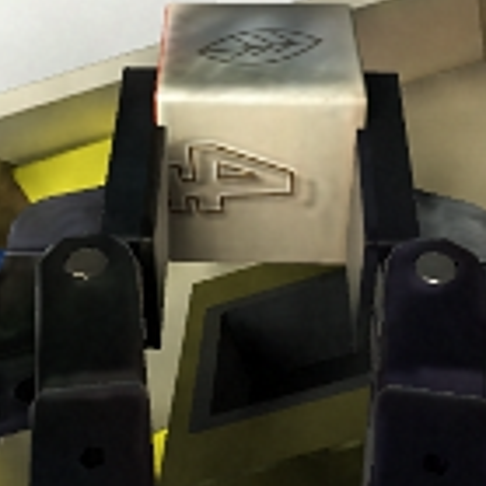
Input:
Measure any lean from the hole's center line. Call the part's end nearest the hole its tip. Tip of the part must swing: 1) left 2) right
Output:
2
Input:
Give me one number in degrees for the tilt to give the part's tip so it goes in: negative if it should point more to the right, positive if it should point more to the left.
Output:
-18°
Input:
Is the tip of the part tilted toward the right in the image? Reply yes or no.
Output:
no
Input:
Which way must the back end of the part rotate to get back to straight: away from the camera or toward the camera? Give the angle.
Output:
Away from the camera, 15°
